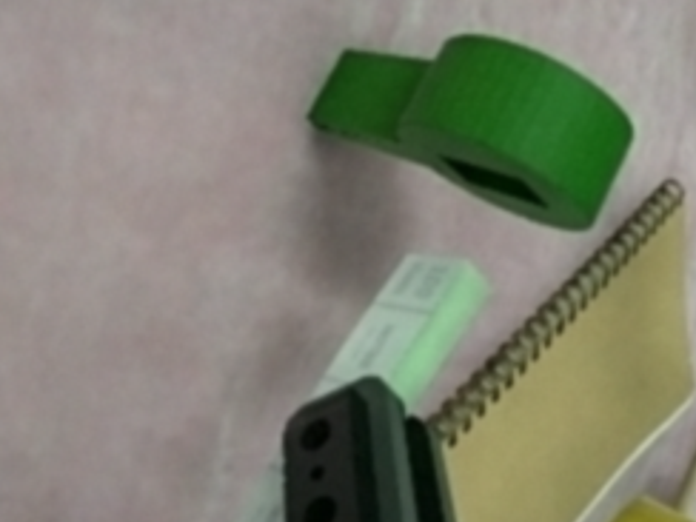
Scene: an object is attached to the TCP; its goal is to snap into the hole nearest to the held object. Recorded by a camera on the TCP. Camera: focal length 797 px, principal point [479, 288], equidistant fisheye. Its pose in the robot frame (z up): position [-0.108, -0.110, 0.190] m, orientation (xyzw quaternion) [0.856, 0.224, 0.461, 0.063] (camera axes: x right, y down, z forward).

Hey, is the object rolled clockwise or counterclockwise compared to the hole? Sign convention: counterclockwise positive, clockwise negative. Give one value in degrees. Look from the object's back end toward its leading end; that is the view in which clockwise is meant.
14
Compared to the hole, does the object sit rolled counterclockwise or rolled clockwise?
Counterclockwise
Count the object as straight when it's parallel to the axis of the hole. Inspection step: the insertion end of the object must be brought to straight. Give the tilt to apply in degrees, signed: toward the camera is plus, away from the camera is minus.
17°
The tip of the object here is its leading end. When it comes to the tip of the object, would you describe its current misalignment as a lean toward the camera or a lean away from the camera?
Away
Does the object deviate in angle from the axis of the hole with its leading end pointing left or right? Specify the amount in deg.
5° right
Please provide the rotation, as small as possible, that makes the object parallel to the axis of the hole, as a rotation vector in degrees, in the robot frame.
[6, 0, 17]
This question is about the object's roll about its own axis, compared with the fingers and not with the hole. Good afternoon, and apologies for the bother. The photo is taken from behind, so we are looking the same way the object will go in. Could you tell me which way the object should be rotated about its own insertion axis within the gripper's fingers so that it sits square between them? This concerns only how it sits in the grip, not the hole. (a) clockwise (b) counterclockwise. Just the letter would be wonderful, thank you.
a
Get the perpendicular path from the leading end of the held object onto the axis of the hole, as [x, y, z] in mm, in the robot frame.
[-2.7, 0.0, 1.8]
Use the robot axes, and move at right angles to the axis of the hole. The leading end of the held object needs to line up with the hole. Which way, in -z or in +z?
+z
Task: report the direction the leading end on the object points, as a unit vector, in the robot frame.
[0.29, 0.95, -0.10]
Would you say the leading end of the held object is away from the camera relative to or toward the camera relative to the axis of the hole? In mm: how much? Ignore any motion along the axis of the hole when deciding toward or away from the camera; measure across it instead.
Hard to tell from this view: probably between 2.0 mm toward and 10.0 mm away. I'd look again from closer, or from another side.
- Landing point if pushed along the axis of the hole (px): [492, 184]
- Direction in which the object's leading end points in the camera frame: [0.48, -0.79, 0.38]
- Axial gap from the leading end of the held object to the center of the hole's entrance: 21.3 mm
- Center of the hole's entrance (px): [492, 181]
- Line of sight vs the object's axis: 68°
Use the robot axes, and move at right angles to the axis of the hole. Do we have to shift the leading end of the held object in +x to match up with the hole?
No
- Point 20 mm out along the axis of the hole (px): [451, 263]
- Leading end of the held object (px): [448, 270]
